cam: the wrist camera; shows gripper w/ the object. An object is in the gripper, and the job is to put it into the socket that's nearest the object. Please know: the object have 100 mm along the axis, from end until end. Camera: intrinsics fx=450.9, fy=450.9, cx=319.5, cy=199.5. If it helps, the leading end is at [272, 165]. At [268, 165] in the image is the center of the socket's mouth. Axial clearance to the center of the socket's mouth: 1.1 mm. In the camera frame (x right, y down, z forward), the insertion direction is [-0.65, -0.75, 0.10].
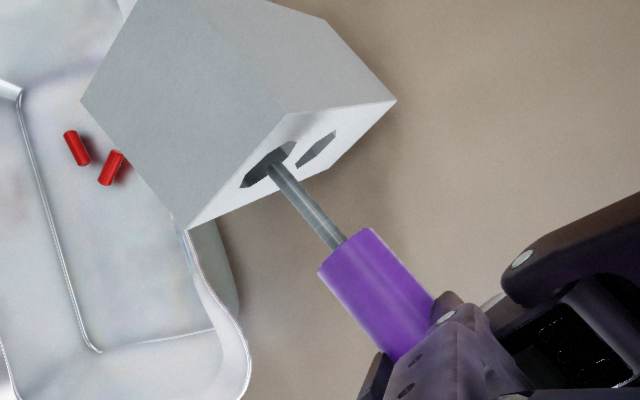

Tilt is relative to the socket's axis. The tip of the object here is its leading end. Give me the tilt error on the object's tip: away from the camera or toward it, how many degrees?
Away from the camera, 12°
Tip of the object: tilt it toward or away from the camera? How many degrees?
Toward, 12°
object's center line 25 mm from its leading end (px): [321, 222]
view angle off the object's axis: 66°
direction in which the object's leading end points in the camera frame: [-0.63, -0.72, 0.29]
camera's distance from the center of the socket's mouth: 14.7 cm
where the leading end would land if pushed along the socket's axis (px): [270, 163]
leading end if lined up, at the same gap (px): [270, 167]
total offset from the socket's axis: 1 mm
